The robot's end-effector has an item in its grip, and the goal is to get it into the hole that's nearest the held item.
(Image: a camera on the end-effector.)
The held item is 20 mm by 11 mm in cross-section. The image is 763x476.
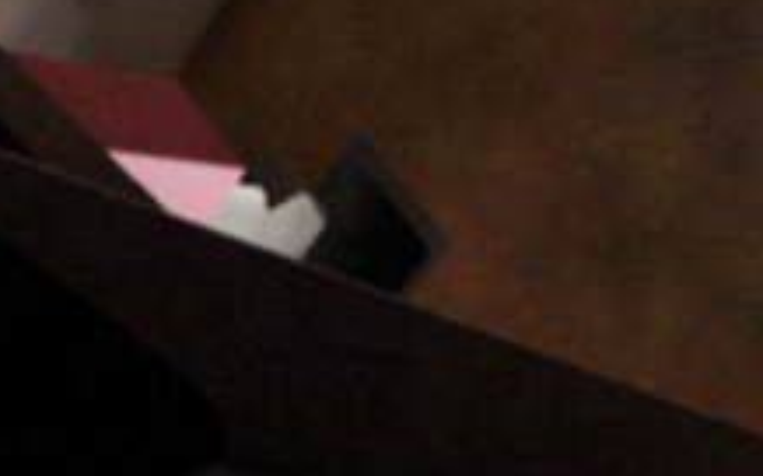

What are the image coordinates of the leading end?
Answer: (290, 235)
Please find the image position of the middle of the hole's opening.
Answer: (327, 286)
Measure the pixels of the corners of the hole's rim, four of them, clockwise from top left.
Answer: (353, 155), (430, 250), (300, 418), (235, 318)
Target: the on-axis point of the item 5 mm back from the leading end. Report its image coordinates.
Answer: (248, 230)
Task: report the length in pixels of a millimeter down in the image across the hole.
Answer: 11.0
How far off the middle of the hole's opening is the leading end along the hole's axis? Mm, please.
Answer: 12.6 mm
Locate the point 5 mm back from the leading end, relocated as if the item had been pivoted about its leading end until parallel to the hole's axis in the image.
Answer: (248, 229)
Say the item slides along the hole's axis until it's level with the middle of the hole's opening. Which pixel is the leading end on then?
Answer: (389, 247)
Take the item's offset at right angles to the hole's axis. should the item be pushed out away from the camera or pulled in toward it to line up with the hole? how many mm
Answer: pushed out away from the camera, 7.1 mm
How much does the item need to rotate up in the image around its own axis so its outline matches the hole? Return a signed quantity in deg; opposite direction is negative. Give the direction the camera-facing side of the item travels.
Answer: -2
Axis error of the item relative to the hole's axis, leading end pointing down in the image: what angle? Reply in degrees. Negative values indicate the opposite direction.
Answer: -1
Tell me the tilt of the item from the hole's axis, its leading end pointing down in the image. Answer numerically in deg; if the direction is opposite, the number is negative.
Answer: -1
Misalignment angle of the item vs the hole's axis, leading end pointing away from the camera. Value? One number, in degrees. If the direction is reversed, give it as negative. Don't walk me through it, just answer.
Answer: +1
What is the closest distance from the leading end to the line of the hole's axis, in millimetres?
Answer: 8.2 mm
